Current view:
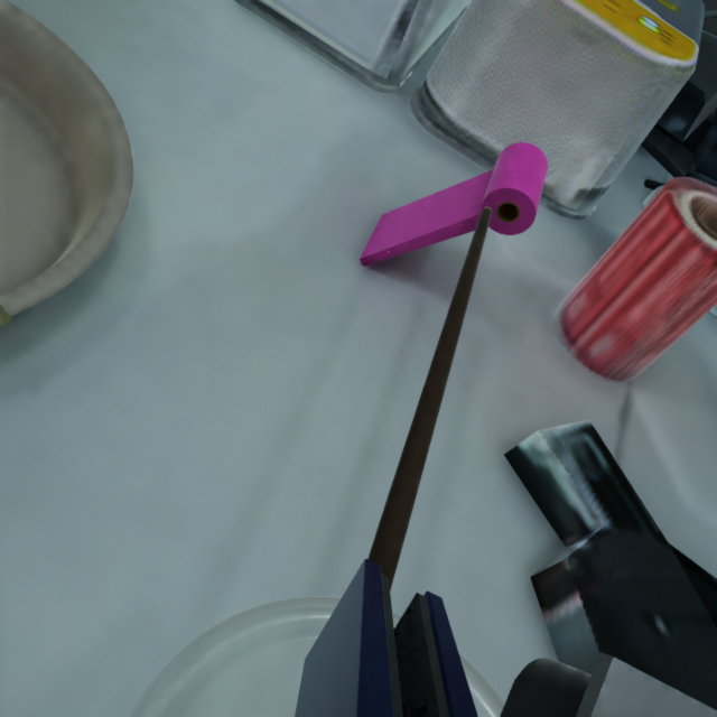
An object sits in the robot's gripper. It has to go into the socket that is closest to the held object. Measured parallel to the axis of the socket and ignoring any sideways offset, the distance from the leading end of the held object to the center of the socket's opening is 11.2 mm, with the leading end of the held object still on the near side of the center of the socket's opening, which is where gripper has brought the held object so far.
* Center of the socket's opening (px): (508, 212)
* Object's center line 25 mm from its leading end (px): (476, 246)
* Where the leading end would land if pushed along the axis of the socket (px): (492, 195)
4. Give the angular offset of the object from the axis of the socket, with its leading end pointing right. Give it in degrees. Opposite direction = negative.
-1.2
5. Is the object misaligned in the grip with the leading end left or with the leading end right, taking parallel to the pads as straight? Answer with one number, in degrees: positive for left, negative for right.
-0.1
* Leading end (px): (487, 210)
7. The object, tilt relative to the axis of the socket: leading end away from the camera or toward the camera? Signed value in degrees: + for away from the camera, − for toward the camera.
0.9
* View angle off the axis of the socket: 31.7 deg
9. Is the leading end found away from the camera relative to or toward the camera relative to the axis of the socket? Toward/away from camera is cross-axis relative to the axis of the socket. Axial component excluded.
Toward
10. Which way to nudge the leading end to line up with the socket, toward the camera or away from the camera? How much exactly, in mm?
5.1 mm away
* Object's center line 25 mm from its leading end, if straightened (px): (474, 246)
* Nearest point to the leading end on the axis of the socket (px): (503, 227)
